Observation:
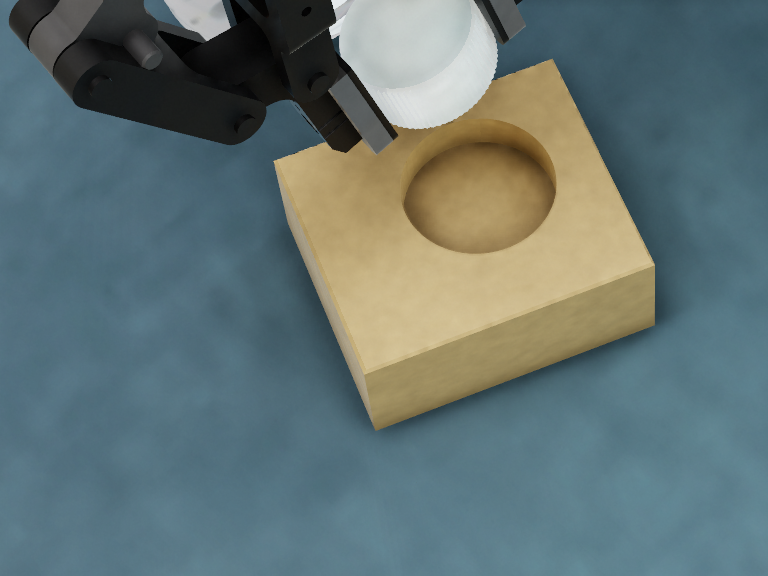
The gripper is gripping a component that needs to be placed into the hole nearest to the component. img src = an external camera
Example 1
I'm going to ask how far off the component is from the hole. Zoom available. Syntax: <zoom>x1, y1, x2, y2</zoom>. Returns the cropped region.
<zoom>290, 0, 740, 450</zoom>
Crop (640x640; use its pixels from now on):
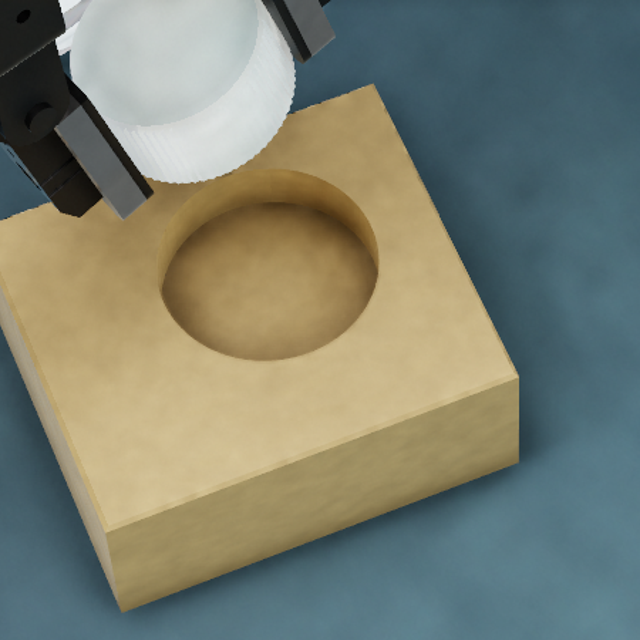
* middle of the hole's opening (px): (267, 263)
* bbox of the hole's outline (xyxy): [156, 168, 378, 360]
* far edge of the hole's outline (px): (256, 169)
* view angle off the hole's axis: 30.7 degrees
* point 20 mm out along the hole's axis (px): (260, 200)
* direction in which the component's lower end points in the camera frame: [0.32, 0.43, 0.84]
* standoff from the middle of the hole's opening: 31 mm
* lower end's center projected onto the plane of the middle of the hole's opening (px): (211, 197)
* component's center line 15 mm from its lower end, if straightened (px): (191, 42)
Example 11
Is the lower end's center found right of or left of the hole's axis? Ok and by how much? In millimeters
left, 8 mm
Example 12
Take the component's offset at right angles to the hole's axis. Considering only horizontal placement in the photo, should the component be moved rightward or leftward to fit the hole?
It should be moved rightward.
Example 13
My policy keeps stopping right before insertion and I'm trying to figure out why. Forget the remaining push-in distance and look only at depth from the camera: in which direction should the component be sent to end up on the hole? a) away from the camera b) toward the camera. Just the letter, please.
b
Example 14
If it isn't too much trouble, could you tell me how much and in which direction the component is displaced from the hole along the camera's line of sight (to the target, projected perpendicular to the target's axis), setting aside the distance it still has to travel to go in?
14 mm away from the camera
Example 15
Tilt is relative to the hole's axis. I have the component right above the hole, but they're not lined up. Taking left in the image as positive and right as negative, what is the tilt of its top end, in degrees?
14.2°
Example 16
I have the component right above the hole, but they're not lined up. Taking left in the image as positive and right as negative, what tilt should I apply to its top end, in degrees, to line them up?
-14.2°
